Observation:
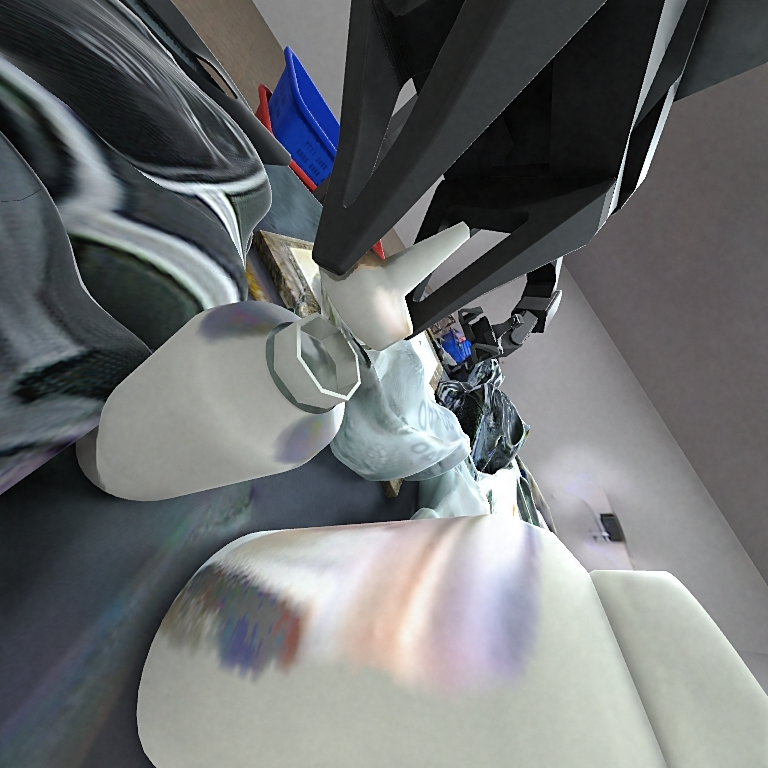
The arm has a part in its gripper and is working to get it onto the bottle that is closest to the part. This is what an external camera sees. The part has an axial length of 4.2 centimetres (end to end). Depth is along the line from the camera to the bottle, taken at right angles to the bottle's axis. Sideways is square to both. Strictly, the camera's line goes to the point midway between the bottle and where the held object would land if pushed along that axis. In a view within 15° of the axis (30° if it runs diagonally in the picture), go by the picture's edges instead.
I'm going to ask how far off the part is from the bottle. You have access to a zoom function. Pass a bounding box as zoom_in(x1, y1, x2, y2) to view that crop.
zoom_in(290, 200, 550, 460)
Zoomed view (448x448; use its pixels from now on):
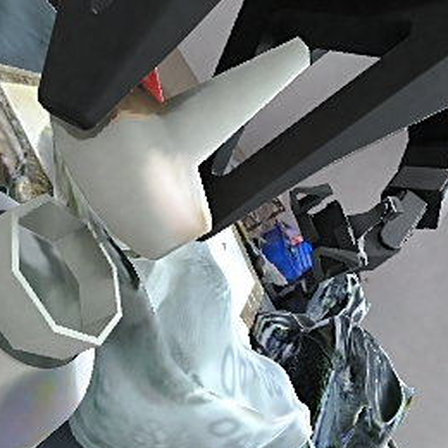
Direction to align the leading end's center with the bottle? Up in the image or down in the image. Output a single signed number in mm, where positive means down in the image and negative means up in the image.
11.0
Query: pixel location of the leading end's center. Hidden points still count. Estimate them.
(112, 181)
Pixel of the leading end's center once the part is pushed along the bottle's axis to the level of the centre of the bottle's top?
(75, 203)
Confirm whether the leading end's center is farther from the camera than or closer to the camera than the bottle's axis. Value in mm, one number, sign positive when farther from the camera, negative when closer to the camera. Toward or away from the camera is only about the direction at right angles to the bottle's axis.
13.1
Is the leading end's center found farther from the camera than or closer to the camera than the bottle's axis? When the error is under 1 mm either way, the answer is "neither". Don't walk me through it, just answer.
farther
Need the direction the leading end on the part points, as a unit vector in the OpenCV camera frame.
[-0.83, 0.41, 0.37]
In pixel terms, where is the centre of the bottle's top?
(73, 268)
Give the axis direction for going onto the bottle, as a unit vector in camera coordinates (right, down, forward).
[-0.84, 0.32, 0.45]
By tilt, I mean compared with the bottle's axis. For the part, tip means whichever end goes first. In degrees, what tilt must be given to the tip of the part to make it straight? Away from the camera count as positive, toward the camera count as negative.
+6°
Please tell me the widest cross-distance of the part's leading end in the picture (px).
196 px
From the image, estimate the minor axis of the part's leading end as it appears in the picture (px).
59 px
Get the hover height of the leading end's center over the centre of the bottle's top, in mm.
10.2 mm
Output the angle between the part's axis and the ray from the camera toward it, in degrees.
72°
